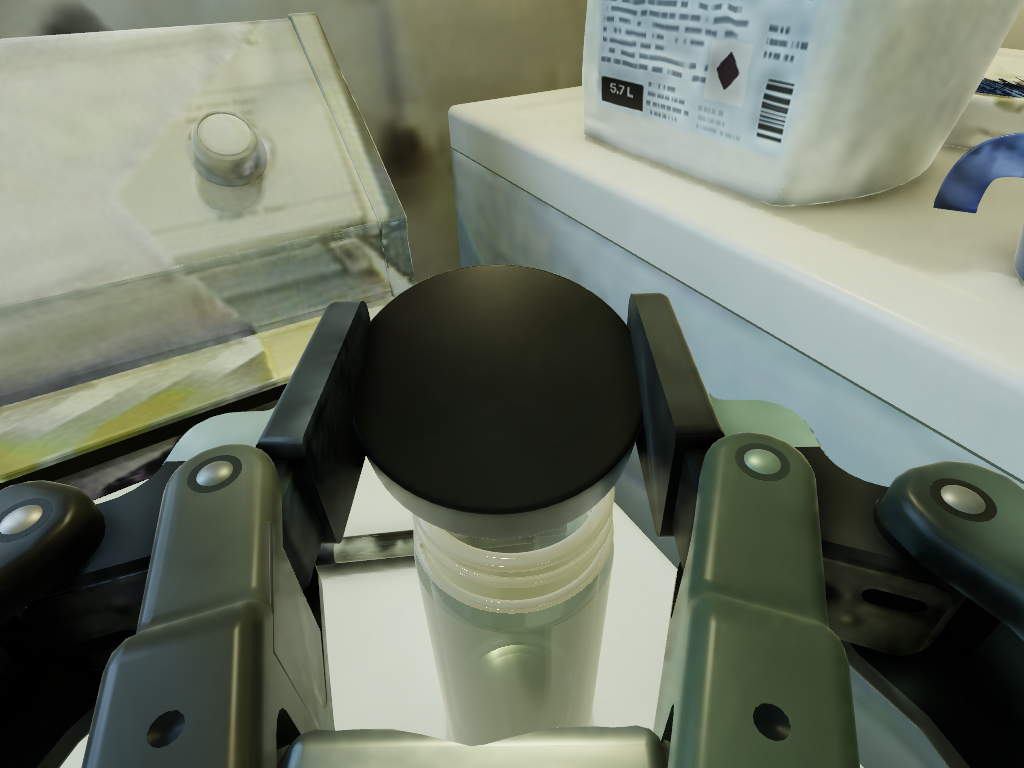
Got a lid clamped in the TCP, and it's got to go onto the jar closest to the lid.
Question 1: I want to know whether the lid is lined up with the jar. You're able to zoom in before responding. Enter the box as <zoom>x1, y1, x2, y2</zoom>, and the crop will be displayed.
<zoom>320, 250, 730, 660</zoom>
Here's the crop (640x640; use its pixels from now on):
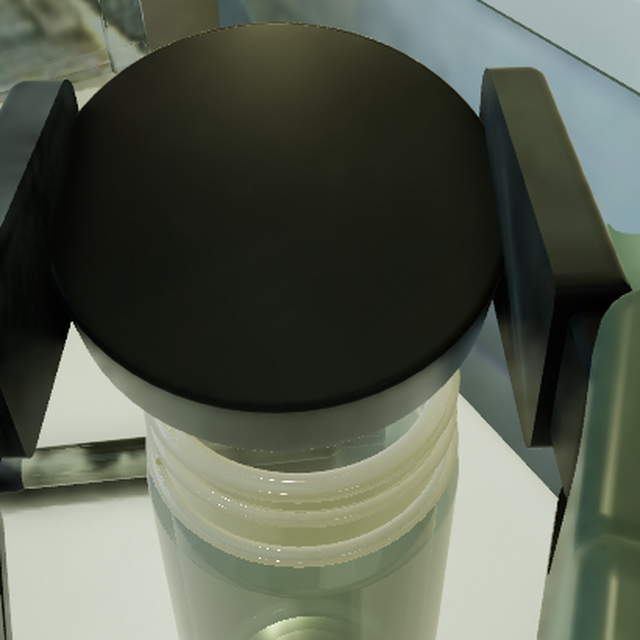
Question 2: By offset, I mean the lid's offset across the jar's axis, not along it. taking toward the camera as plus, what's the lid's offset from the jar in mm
+3 mm
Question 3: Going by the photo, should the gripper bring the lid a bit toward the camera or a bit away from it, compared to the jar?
A bit away from the camera, 3 mm.
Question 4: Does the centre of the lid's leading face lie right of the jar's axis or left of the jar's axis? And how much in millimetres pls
2 mm left
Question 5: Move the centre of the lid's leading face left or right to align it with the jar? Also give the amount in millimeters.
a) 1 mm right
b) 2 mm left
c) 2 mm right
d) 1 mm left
c
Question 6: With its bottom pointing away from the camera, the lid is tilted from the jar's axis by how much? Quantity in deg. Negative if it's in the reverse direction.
+20
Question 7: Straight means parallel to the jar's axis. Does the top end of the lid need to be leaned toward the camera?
No
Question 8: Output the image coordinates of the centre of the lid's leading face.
x=278, y=247
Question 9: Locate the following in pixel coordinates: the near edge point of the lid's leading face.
x=287, y=457
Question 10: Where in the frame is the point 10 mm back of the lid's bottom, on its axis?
x=276, y=202
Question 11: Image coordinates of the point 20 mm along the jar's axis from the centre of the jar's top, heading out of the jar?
x=295, y=246
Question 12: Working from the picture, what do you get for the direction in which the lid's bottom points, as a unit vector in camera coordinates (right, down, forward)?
[0.01, 0.54, 0.84]
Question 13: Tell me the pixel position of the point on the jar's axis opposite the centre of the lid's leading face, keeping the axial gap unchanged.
x=294, y=233
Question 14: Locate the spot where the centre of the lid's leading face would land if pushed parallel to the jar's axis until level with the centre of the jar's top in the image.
x=285, y=372
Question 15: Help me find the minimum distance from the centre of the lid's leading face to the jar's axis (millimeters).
3
